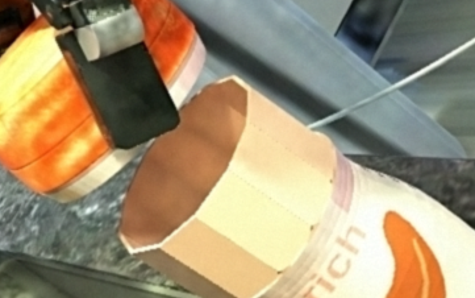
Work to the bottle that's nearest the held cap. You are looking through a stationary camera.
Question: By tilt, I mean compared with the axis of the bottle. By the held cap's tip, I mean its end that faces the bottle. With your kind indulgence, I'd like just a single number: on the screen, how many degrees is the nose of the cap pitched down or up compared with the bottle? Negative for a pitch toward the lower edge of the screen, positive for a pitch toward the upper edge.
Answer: -9°

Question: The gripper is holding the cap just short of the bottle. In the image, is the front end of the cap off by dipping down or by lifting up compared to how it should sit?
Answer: down

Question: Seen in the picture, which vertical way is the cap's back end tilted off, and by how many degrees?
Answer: Up, 9°

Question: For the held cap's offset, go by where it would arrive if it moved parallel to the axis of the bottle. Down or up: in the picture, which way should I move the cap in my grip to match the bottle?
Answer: down

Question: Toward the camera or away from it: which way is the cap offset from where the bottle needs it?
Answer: Away

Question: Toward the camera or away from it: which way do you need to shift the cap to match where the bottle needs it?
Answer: Toward

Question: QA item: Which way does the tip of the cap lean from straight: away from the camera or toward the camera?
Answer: The tip leans 6° toward the camera.

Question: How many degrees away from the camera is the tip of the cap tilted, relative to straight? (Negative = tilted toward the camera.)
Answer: -6°

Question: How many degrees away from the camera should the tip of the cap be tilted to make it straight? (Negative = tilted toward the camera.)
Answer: 6°
